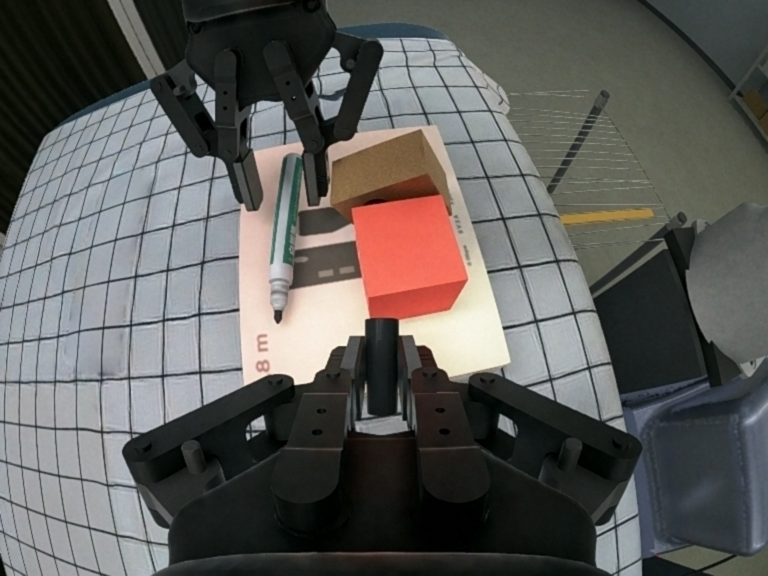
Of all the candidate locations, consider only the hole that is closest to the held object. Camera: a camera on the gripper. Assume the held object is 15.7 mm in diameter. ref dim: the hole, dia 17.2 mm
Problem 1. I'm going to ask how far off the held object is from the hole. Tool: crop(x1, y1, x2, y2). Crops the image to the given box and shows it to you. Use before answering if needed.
crop(140, 140, 470, 470)
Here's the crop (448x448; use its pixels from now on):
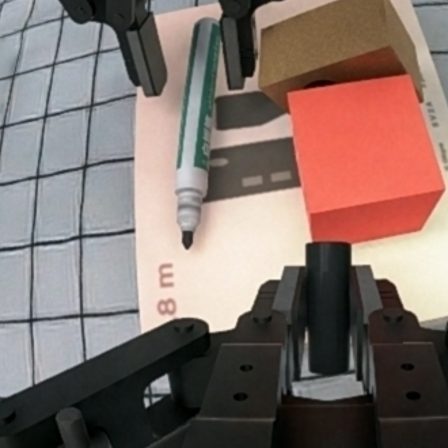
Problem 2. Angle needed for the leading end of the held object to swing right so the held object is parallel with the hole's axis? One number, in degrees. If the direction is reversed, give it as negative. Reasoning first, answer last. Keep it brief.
Leading end at (328, 243)
30 mm back along its center line: (328, 332)
If it were straight, that would be at (331, 332)
The difference has a component of 3.0 px left
At about 3.04 px/mm, that's 3.0 / 3.04 = 1.0 mm
Its tail end leans asin(1.0 / 30) = 2° that way, so its leading end points right
So: -2
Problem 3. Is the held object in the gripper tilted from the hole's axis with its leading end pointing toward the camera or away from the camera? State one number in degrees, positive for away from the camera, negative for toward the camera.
-9
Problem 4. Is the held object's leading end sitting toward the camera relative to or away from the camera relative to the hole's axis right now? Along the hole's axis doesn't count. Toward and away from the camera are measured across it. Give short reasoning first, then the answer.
Leading end at (328, 243), hole at (322, 91)
Gap along the axis ≈ 67.9 mm
Pushed straight in, it lands at (322, 78)
Its miss has a component of 13.5 px toward the camera
Scale that way ≈ 1.4 px/mm
Offset = 13.5 / 1.4 = 9.6 mm
So: Toward
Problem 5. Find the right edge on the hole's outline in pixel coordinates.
(343, 91)
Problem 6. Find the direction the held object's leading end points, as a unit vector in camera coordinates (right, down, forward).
[-0.01, -0.98, 0.21]
